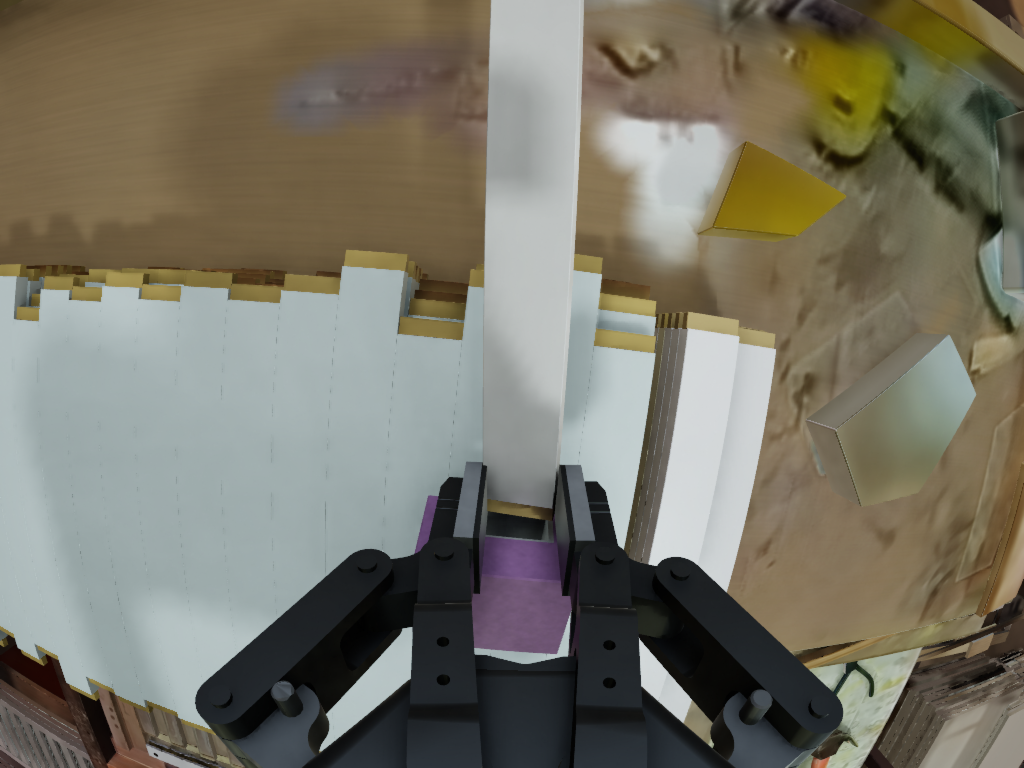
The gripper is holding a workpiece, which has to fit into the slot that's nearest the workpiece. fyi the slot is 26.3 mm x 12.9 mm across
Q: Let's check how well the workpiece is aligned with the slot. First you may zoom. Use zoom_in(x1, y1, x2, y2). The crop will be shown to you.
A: zoom_in(420, 240, 760, 580)
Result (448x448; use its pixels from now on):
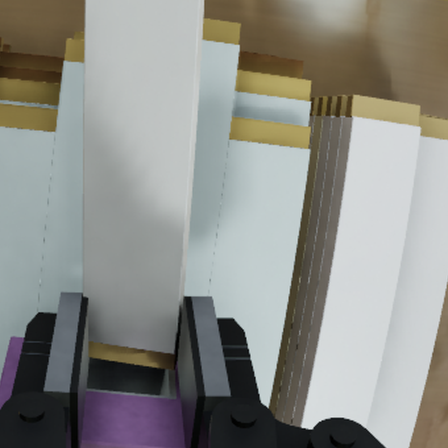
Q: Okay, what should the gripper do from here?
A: Tilt the workpiece's back end 6 degrees to the right and 3 degrees toward the viewer, pivoting on its leading end. Twist it 12 degrees anticlockwise, as seen from its back end. Move the workpiece 3 mm to the left. Then push it straight in.
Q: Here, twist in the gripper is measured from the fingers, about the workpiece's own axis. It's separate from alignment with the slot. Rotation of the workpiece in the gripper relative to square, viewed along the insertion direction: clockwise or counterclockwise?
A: Clockwise
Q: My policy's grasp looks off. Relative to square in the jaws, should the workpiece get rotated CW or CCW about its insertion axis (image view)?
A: CCW
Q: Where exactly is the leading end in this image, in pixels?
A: (131, 358)
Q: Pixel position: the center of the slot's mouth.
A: (117, 374)
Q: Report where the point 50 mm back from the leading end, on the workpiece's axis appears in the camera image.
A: (139, 170)
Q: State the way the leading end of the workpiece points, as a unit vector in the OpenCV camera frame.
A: [-0.03, 0.92, 0.39]
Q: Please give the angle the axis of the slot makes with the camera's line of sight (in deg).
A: 48 degrees
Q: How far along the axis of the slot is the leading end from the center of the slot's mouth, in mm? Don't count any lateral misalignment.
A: 6 mm
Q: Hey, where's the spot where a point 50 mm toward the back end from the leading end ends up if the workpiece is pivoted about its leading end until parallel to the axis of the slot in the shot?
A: (160, 178)
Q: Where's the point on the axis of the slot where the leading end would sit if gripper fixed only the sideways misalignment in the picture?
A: (120, 356)
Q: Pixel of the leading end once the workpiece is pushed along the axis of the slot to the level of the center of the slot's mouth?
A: (128, 376)
